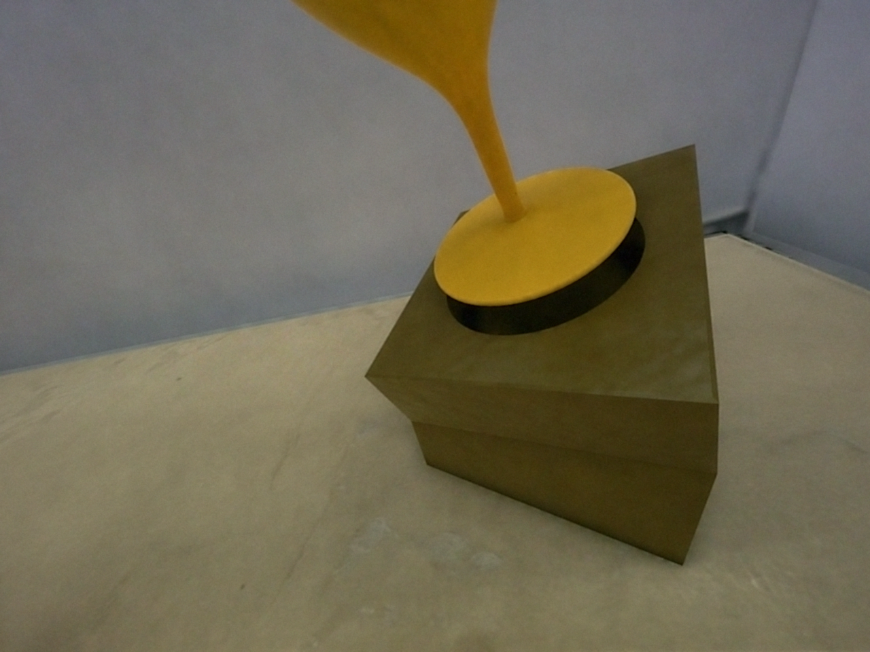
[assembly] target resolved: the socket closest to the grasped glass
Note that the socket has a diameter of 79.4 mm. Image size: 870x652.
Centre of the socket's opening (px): [532, 261]
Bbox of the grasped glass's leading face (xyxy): [436, 173, 635, 307]
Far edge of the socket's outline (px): [515, 219]
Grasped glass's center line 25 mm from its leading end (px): [500, 175]
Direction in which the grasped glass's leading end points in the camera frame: [0.47, 0.62, 0.63]
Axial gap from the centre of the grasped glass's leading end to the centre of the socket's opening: 14 mm
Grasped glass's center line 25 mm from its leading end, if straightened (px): [498, 174]
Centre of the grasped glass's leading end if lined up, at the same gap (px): [521, 234]
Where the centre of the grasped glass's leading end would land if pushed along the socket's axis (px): [533, 260]
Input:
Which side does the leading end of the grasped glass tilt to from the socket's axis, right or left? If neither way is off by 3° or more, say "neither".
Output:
neither
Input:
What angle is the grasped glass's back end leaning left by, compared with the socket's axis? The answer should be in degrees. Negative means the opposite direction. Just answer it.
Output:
-1
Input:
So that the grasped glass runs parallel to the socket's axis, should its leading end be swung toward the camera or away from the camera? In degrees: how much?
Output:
Toward, 4°
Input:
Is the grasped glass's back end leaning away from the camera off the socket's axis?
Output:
No
